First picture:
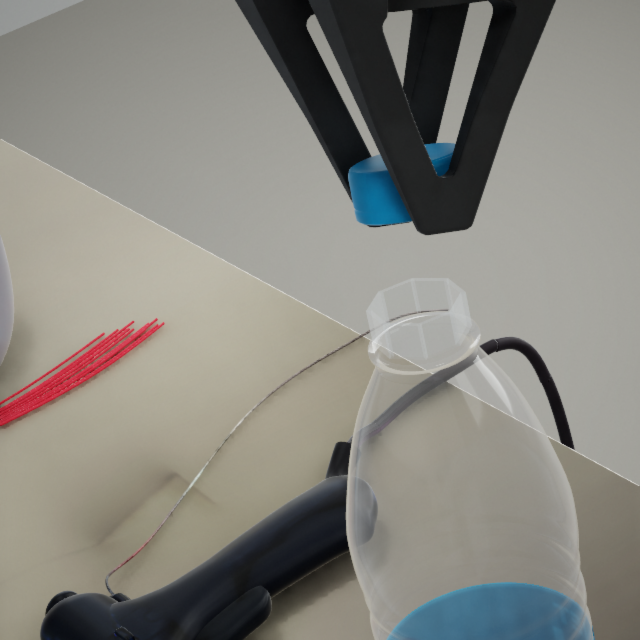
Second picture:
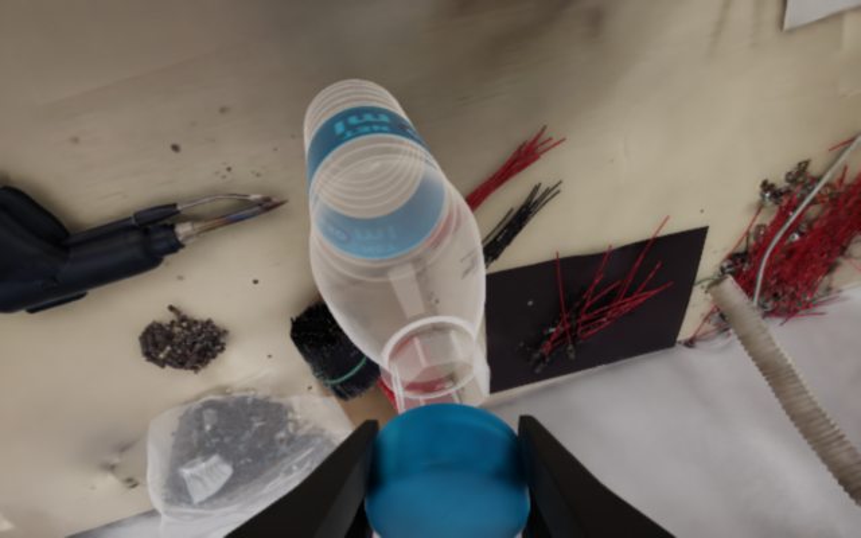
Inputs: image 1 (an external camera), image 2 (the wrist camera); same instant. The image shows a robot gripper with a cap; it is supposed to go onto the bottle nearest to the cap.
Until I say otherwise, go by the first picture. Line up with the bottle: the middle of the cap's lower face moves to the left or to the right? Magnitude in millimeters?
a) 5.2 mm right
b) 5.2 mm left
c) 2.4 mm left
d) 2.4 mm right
b

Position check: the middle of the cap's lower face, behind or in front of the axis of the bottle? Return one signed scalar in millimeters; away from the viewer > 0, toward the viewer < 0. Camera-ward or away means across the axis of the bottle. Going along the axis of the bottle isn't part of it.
7.9

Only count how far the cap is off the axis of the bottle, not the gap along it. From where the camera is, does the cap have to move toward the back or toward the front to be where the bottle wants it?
front

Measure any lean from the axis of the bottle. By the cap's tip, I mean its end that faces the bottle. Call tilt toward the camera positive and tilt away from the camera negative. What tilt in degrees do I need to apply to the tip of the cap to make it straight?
-15°

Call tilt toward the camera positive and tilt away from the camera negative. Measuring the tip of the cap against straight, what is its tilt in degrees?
+15°

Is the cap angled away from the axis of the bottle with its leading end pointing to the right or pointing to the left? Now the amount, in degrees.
0 deg
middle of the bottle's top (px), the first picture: (415, 301)
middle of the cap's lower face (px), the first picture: (416, 208)
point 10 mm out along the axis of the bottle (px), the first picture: (408, 269)
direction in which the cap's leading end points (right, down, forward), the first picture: [0.21, 0.95, 0.22]
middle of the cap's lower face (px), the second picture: (446, 456)
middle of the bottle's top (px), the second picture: (444, 393)
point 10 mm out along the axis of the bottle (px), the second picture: (454, 423)
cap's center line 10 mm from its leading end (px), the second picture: (446, 497)
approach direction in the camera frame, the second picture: [-0.23, -0.55, 0.80]
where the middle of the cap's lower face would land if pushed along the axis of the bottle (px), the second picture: (422, 377)
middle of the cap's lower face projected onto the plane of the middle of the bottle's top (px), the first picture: (431, 284)

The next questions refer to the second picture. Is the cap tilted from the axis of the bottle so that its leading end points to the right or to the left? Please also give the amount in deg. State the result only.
right, 13 deg

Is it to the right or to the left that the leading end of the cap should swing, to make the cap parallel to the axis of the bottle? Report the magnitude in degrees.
left, 13 deg
